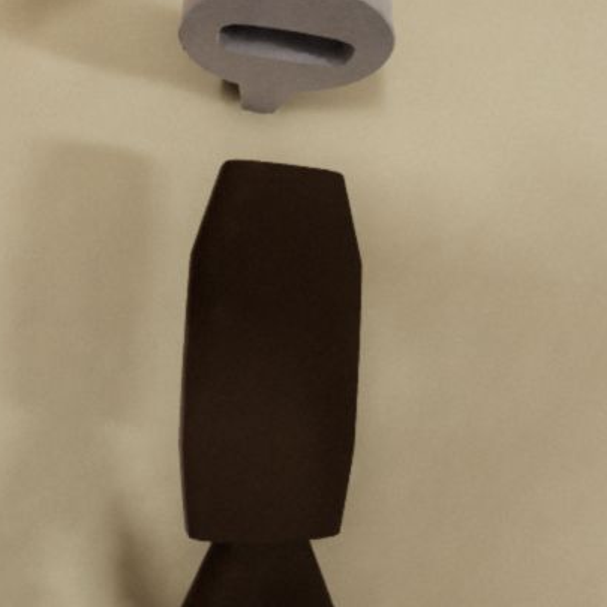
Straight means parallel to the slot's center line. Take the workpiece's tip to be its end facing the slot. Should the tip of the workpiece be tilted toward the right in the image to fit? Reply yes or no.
yes

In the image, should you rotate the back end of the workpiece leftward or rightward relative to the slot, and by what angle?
Leftward, 2°

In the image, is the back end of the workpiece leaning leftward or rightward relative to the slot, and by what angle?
Rightward, 2°
